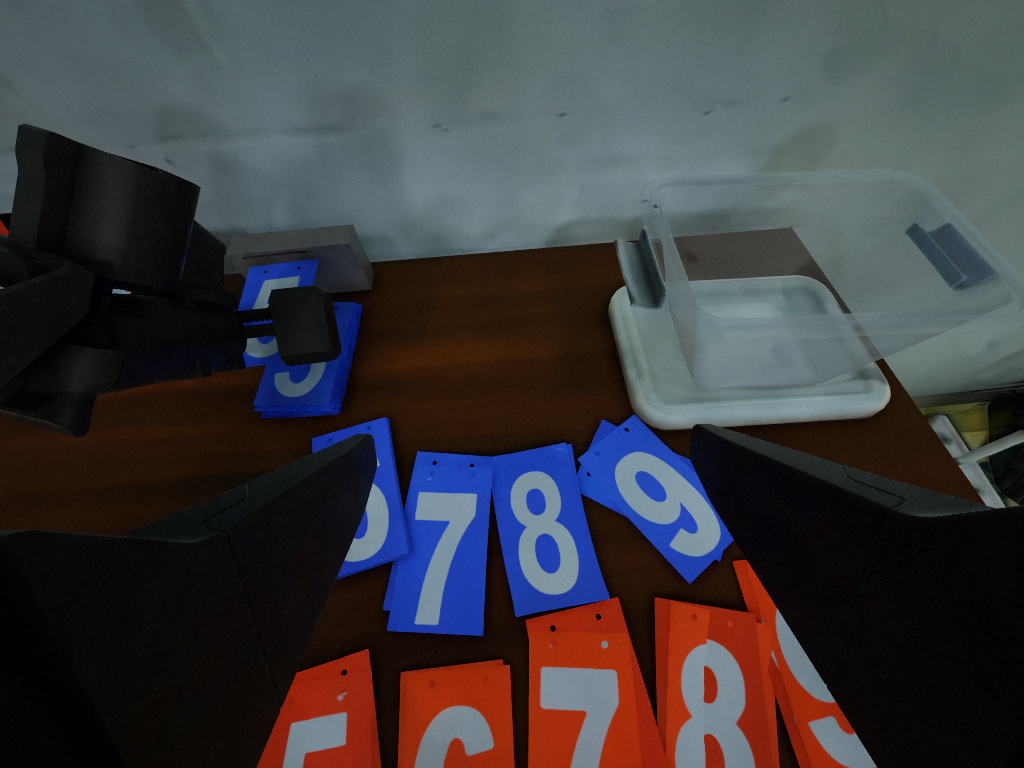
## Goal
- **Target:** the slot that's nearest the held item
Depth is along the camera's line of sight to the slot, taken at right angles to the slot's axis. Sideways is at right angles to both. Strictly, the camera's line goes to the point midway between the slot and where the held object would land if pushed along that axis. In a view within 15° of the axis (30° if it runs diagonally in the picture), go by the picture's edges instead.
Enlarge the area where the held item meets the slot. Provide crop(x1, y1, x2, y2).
crop(180, 220, 370, 410)
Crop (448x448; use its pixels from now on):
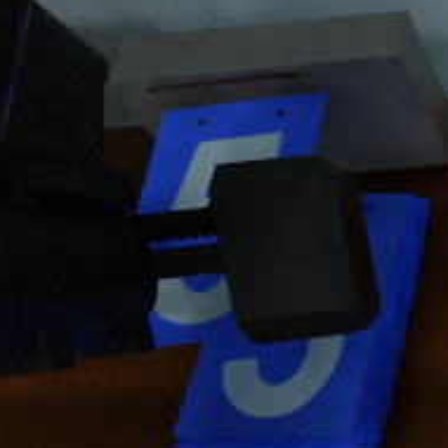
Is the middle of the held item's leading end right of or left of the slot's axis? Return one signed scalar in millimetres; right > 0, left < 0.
+8.7
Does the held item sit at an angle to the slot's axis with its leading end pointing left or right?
left
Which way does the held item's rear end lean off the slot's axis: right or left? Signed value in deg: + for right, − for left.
+3
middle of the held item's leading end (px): (244, 100)
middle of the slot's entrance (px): (228, 80)
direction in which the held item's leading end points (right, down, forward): [-0.14, -0.86, 0.50]
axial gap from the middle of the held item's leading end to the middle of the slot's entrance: 11.7 mm
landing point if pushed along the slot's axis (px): (249, 83)
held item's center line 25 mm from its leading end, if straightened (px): (233, 137)
